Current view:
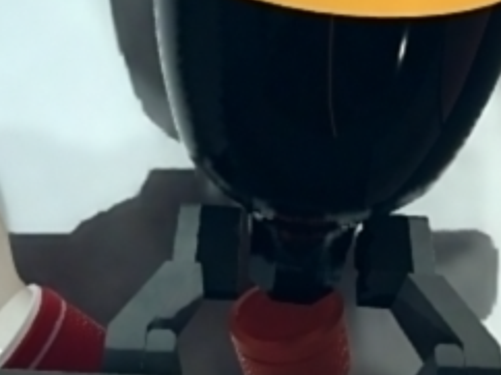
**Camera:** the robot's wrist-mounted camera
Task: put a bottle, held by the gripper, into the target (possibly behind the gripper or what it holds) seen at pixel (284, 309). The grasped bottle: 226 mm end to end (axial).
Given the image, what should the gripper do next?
Tilt the bottle's rear end 13° to the left and 16° further from the camera, pivoting on its leading end. Shift the bottle 4.7 mm to the left and 7.9 mm nearer to the camera. Then slide it straight in.
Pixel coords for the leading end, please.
(294, 269)
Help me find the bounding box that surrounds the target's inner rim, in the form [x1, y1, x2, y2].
[237, 280, 334, 342]
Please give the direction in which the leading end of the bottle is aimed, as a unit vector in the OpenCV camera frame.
[-0.05, 0.67, 0.74]
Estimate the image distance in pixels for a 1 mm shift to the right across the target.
3.9
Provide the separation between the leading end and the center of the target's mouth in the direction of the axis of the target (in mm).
6.2 mm
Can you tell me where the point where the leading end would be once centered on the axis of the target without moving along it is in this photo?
(280, 289)
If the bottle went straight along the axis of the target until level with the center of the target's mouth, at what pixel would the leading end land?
(298, 288)
